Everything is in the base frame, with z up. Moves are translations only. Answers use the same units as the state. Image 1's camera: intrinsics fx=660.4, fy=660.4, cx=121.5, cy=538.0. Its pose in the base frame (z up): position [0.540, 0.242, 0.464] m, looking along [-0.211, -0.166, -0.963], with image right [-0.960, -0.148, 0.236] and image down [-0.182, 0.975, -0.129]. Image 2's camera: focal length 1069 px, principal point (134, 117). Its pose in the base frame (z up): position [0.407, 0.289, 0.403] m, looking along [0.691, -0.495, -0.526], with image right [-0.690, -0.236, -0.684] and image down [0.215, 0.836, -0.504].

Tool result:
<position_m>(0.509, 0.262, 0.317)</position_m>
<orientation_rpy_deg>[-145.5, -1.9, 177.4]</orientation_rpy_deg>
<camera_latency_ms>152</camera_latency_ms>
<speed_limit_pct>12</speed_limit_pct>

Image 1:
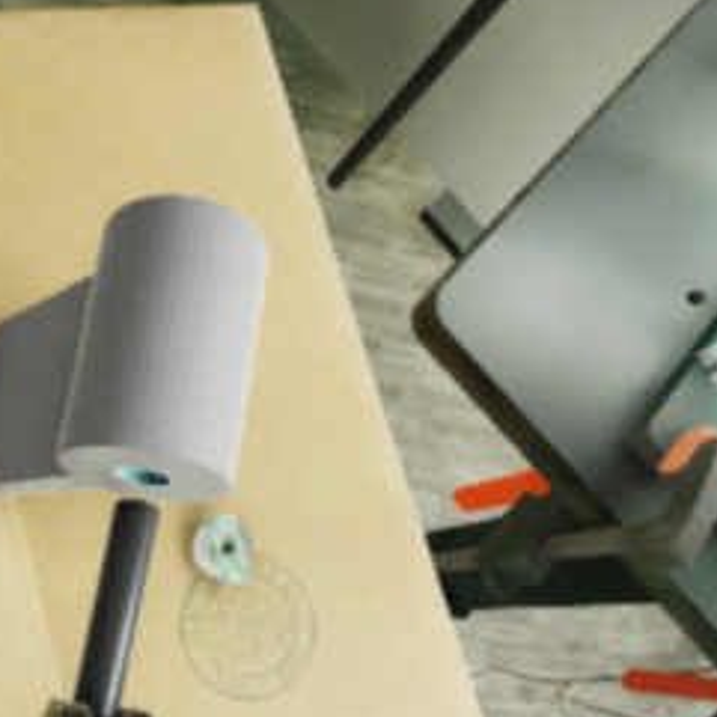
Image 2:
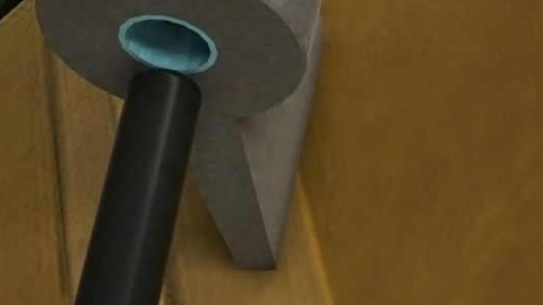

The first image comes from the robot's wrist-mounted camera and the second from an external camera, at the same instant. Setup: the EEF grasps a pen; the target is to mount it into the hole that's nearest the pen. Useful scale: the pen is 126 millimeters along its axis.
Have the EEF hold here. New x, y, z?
(0.509, 0.262, 0.317)

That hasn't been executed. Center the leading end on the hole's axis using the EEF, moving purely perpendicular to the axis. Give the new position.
(0.509, 0.262, 0.319)
